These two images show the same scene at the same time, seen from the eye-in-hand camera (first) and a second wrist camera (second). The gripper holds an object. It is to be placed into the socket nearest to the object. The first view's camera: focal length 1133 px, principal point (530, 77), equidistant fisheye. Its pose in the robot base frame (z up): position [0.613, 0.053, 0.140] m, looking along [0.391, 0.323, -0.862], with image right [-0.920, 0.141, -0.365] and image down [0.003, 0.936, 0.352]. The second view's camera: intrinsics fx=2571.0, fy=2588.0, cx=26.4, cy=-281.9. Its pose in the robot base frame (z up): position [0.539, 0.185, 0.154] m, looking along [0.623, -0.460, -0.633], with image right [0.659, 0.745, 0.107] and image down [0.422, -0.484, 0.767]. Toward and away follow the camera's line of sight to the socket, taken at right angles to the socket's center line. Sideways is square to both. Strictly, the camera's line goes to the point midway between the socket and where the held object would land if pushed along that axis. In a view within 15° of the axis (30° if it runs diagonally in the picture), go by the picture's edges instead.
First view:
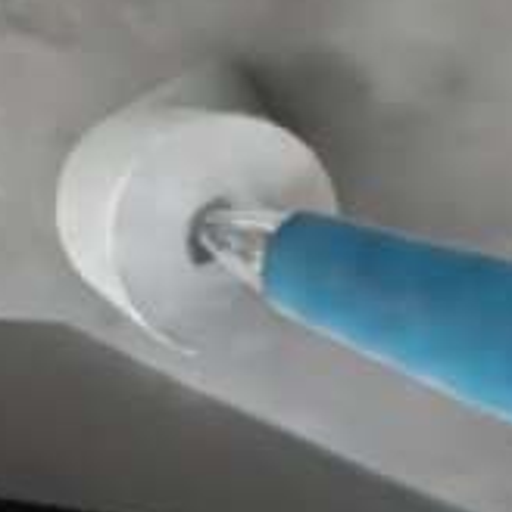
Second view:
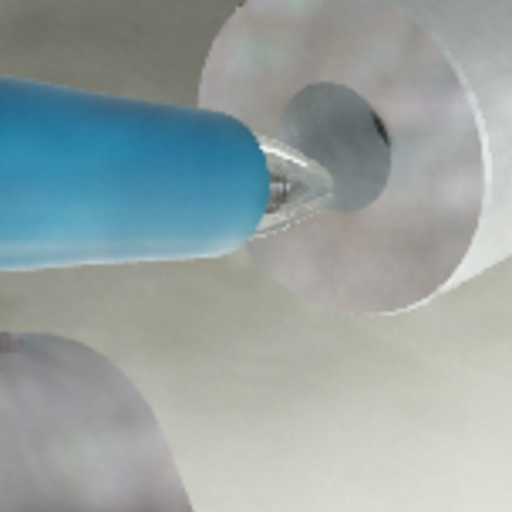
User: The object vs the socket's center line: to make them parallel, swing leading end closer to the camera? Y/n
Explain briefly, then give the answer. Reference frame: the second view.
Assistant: Leading end at (313, 188)
30 mm back along its center line: (79, 177)
If it were straight, that would be at (54, 310)
The difference has a component of 63.0 px closer to the camera
At about 11.43 px/mm, that's 63.0 / 11.43 = 5.5 mm
Its tail end leans asin(5.5 / 30) = 11° that way, so its leading end points farther from the camera
Answer: Yes
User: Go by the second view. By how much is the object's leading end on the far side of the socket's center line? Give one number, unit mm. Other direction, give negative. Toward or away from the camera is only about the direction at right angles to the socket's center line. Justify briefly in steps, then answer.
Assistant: The second view: leading end at (313, 188), socket at (334, 147)
The first view: leading end at (212, 228), socket at (229, 237)
Let g be the gap along the axis, d the offset away from the second view's camera, and s the offset downward in the second view
s ≈ 2.0 mm
In the second view it looks 2.7 mm out along the axis: 0.6 g + 0.8 d - 0.01 s = 2.7
In the first view it looks -1.9 mm out along the axis: 0.35 g - 0.59 d - 0.72 s = -1.9
Solving: g = 2.0 mm, d = 1.9 mm
Answer: 1.9
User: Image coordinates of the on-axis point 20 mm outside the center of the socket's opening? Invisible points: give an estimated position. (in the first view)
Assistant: (306, 266)
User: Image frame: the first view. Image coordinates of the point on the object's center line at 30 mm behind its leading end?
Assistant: (424, 307)
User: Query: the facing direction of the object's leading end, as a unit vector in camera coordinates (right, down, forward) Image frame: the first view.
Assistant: [-0.76, -0.12, 0.64]
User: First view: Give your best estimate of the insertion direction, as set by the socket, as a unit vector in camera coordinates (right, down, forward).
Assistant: [-0.56, 0.00, 0.83]
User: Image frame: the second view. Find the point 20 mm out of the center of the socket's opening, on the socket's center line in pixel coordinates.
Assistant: (172, 221)
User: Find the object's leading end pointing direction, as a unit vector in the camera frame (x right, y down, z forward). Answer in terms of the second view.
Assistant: [0.59, 0.17, 0.79]
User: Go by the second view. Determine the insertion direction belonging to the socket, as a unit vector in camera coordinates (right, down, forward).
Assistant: [0.64, -0.12, 0.76]
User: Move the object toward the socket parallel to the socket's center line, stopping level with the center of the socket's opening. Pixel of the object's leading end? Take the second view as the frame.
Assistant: (328, 181)
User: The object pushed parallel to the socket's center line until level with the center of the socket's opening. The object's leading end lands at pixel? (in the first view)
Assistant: (206, 226)
